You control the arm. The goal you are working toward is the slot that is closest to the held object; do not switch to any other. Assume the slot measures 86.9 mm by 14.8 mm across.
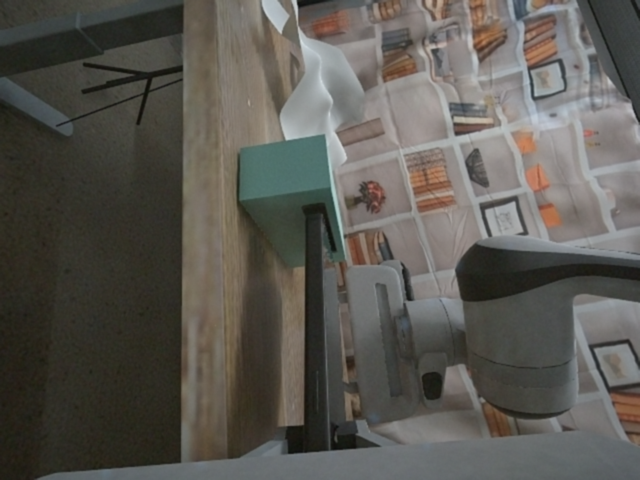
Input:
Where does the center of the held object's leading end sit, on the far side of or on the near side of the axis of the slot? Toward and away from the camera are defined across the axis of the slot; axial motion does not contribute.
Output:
near side
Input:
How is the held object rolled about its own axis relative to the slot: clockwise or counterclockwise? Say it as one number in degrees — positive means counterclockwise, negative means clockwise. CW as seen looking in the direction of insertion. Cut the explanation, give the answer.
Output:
0
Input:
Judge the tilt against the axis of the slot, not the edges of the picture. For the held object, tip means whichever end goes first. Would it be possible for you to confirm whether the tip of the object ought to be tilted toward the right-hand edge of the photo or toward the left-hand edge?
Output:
It ought to be tilted toward the left-hand edge.
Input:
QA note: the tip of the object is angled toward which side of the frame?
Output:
Right
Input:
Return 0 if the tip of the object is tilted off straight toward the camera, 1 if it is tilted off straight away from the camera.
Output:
1
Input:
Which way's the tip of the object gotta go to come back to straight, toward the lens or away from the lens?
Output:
Toward
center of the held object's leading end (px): (322, 244)
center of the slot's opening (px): (322, 232)
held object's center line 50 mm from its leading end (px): (325, 303)
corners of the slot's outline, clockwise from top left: (302, 208), (324, 205), (336, 250), (320, 253)
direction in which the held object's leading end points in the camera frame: [-0.02, -0.79, 0.61]
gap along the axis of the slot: 11 mm
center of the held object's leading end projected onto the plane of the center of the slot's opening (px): (321, 231)
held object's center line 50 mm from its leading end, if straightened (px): (329, 309)
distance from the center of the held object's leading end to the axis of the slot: 3 mm
